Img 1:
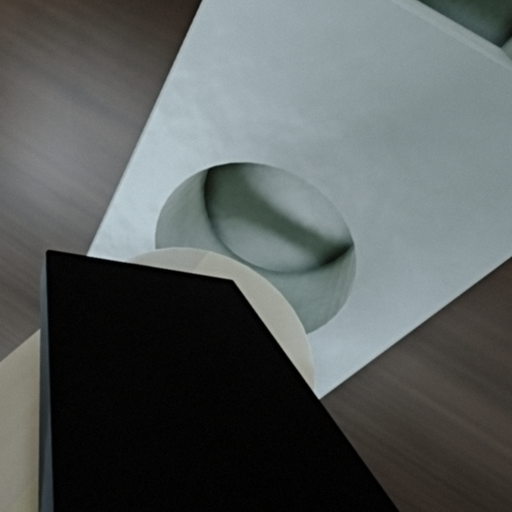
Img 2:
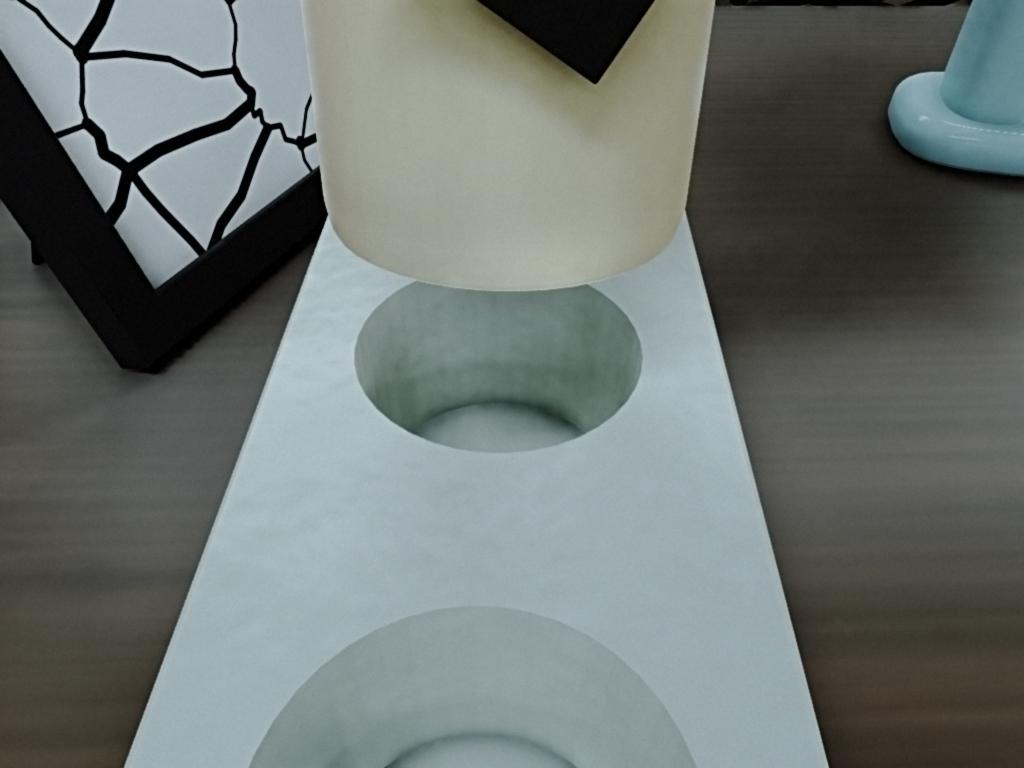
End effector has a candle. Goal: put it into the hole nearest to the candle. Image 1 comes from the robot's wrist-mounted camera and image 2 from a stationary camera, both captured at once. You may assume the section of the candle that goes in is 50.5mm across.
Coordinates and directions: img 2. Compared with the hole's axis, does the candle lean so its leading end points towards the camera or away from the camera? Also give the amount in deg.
10° towards

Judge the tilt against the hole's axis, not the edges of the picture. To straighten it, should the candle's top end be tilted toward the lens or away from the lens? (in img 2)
Toward the lens, 10 degrees.

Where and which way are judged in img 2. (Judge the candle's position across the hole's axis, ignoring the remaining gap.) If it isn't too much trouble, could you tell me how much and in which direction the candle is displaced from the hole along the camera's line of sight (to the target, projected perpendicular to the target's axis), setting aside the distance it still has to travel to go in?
8 mm toward the camera

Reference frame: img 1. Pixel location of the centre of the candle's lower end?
[191, 352]

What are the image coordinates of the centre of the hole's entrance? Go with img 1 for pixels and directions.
[245, 260]

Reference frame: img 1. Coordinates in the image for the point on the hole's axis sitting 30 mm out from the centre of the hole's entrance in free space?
[205, 327]

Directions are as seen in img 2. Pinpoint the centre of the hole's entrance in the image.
[498, 345]

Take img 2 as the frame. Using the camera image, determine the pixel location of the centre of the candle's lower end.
[505, 219]

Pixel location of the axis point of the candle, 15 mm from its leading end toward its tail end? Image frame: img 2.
[506, 113]

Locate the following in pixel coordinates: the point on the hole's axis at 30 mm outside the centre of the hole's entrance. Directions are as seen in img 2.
[499, 197]

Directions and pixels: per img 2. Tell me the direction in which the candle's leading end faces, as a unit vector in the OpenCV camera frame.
[-0.02, 0.84, 0.55]

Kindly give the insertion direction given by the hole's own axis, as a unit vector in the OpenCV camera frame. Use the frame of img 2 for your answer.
[-0.01, 0.73, 0.68]

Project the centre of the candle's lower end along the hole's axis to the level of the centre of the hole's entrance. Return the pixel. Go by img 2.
[503, 374]

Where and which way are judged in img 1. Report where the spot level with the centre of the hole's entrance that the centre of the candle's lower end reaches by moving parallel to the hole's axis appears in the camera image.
[233, 281]

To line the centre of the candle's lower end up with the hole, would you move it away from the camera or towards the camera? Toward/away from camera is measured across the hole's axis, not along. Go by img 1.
Towards

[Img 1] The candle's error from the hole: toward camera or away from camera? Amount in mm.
Away from camera, 8 mm.
